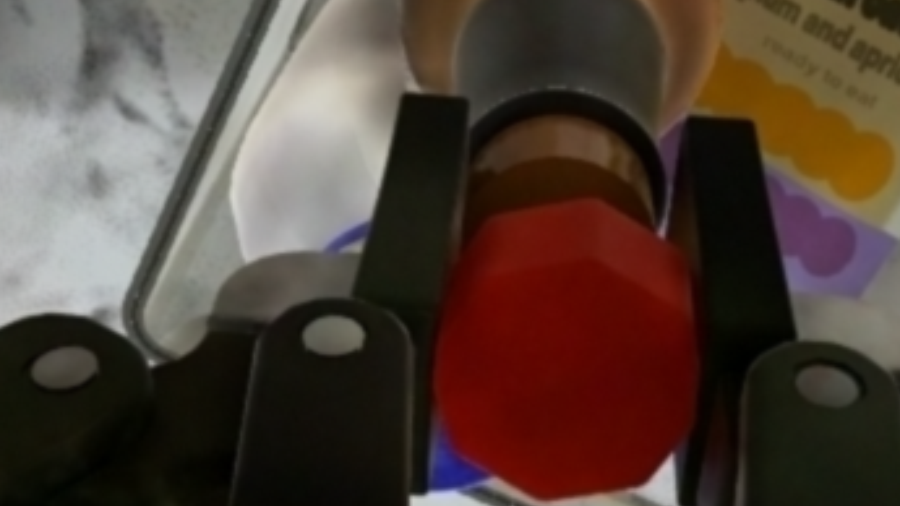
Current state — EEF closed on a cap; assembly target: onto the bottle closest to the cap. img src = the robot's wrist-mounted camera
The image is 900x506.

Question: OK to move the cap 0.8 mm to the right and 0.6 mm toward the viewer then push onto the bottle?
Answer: Not yet. That move goes the wrong way. Tilt the cap's tail end 4° away from the viewer, pivoting on its leading end. Shift the cap 0.8 mm to the left and 0.6 mm toward the viewer. Then guide it straight on.
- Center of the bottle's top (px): (557, 247)
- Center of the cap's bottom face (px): (568, 318)
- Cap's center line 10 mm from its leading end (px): (567, 369)
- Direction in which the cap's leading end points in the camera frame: [0.07, -0.41, 0.91]
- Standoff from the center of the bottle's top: 13.3 mm
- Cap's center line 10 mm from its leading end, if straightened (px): (570, 377)
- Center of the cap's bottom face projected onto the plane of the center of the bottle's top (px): (565, 252)
